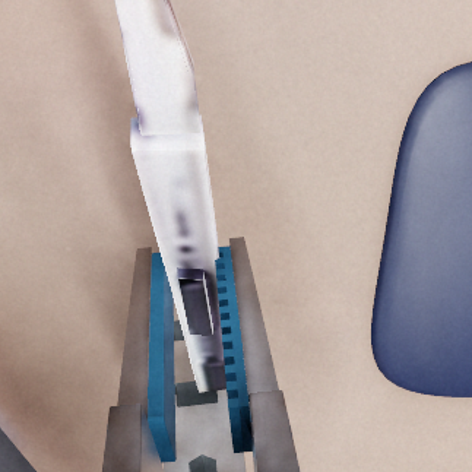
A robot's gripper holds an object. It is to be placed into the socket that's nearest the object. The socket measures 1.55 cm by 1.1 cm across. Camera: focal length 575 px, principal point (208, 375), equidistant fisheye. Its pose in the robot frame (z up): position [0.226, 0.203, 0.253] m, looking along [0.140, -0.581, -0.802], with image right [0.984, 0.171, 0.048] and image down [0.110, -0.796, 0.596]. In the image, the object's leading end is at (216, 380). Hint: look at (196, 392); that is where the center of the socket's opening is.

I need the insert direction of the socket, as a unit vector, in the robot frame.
[0.26, -0.92, -0.30]
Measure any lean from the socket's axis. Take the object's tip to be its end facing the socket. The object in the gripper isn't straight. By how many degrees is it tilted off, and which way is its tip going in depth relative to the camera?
14°, tip away from the camera
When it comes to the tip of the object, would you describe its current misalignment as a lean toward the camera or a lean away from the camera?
Away
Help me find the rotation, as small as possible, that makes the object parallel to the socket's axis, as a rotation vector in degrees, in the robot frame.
[-14, -4, 0]
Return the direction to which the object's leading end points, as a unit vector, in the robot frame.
[0.24, -0.82, -0.52]
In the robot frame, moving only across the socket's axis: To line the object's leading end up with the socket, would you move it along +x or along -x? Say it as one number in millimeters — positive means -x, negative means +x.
7.6
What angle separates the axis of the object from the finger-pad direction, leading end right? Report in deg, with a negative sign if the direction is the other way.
0
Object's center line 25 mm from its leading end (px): (211, 353)
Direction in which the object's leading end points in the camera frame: [0.07, 0.37, 0.93]
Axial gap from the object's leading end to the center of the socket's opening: 5.7 mm
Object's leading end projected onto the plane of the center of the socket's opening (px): (217, 389)
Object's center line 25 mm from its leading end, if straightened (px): (210, 337)
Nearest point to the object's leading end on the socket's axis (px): (194, 384)
